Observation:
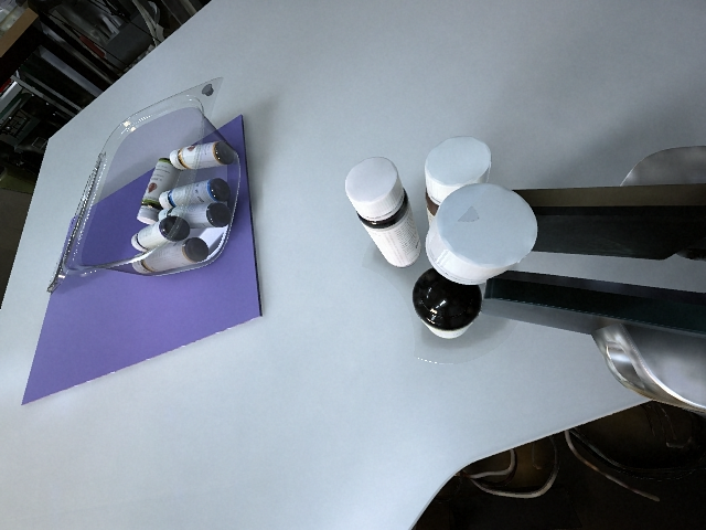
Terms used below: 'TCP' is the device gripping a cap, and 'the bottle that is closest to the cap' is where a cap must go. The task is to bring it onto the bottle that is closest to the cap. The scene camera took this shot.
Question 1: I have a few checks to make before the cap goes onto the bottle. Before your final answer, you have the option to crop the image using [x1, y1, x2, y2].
[370, 160, 570, 360]
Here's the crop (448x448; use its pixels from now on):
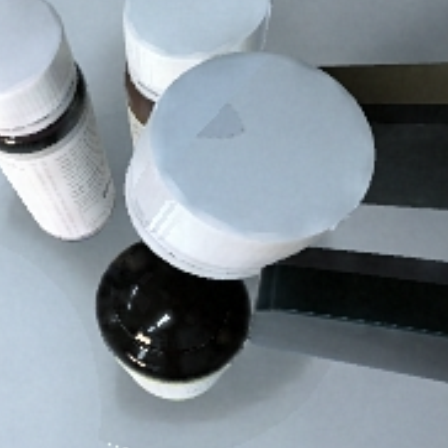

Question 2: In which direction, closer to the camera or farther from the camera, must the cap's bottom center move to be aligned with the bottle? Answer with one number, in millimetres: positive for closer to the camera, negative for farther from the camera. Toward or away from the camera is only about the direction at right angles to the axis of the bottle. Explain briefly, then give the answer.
Bottom at (215,192), bottle at (168,293)
Gap along the axis ≈ 14.9 mm
Pushed straight on, it lands at (209,231)
Its miss has a component of 64.4 px farther from the camera
Scale that way ≈ 6.7 px/mm
Offset = 64.4 / 6.7 = 9.6 mm
Final answer: 9.6
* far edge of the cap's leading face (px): (220,114)
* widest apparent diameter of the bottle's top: 120 px
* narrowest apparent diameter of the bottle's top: 109 px
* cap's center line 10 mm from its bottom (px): (246,157)
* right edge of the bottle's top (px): (230,299)
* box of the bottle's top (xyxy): [111, 240, 230, 349]
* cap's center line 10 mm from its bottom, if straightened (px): (221,156)
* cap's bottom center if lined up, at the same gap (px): (167,266)
